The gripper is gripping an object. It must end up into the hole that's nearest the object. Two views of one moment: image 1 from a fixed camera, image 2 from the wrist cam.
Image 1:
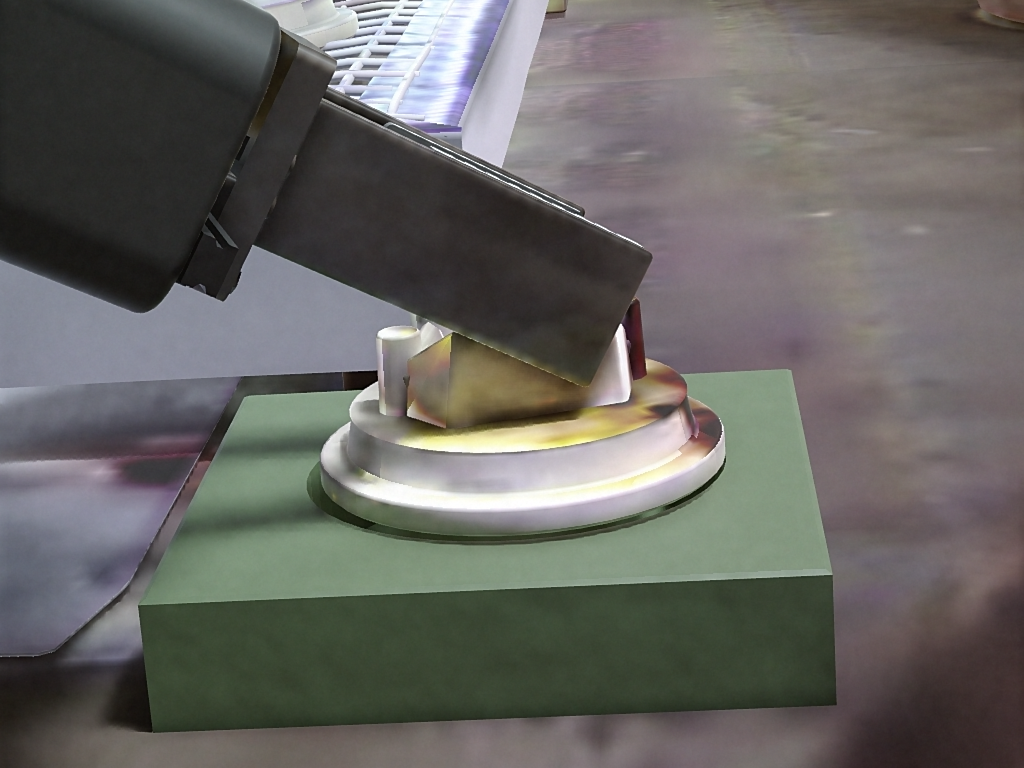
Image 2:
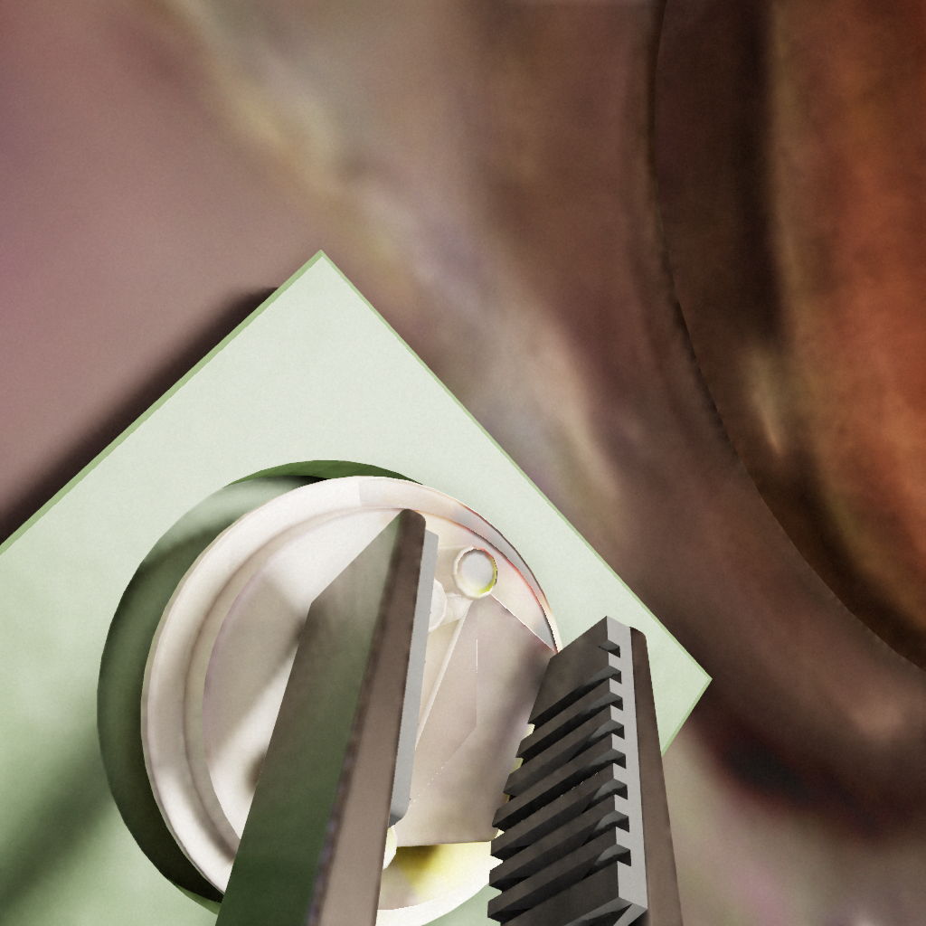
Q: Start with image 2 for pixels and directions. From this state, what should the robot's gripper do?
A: Move the object 4.0 mm to the near side. Then guide it straight in.

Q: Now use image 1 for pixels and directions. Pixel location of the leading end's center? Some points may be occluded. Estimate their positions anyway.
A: [523, 465]

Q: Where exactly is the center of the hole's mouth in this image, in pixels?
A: [515, 466]

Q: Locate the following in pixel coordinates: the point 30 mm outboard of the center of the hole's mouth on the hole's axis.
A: [503, 294]

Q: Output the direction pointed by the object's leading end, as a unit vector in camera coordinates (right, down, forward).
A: [0.07, 0.95, 0.29]

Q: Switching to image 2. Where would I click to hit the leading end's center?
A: [365, 698]

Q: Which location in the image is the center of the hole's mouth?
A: [338, 689]

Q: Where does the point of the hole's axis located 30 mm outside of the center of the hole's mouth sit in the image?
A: [422, 697]

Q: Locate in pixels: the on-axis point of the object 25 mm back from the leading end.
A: [437, 708]

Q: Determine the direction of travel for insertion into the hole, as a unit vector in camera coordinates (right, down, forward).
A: [-0.46, 0.15, 0.88]

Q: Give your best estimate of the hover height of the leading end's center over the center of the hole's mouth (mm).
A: 1.5 mm

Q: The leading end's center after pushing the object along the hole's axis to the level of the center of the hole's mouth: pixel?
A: [362, 698]

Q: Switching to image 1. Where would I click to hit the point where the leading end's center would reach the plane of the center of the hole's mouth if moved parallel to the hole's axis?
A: [523, 473]

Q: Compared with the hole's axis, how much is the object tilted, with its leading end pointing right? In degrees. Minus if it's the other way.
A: 0
